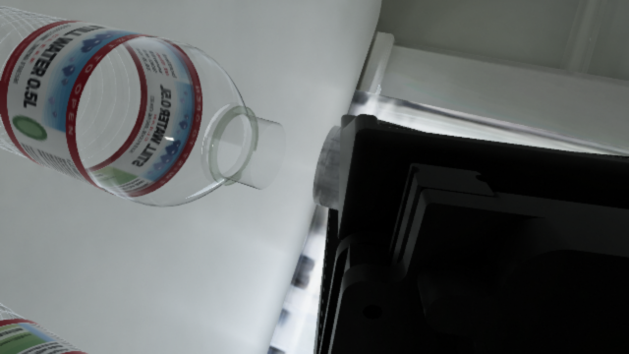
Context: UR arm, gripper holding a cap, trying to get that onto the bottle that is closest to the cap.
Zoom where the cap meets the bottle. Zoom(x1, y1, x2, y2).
zoom(170, 60, 360, 250)
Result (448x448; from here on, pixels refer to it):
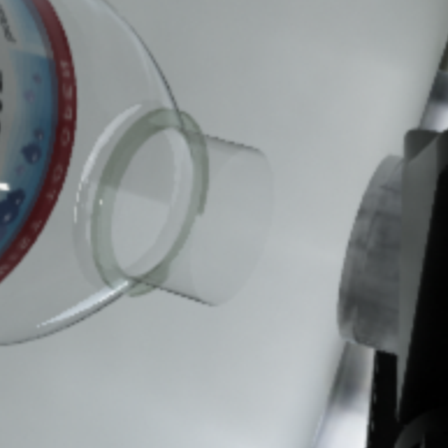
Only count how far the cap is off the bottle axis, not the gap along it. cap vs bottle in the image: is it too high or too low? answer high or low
high
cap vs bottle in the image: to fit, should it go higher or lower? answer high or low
low
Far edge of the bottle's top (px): (204, 217)
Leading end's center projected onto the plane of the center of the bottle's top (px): (182, 193)
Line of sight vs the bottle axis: 59.1 degrees
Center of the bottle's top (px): (159, 205)
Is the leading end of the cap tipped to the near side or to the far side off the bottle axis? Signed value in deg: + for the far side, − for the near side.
-4.9
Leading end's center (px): (370, 248)
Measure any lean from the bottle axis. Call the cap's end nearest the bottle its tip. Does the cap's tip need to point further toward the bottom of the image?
No
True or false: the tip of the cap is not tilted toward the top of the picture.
True
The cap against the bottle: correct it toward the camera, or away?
toward the camera
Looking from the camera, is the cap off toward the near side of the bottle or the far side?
Far side
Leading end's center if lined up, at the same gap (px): (353, 263)
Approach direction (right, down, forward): [-0.90, -0.28, 0.32]
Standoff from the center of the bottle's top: 0.0329 m
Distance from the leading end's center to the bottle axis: 0.0064 m
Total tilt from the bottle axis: 5.3 degrees
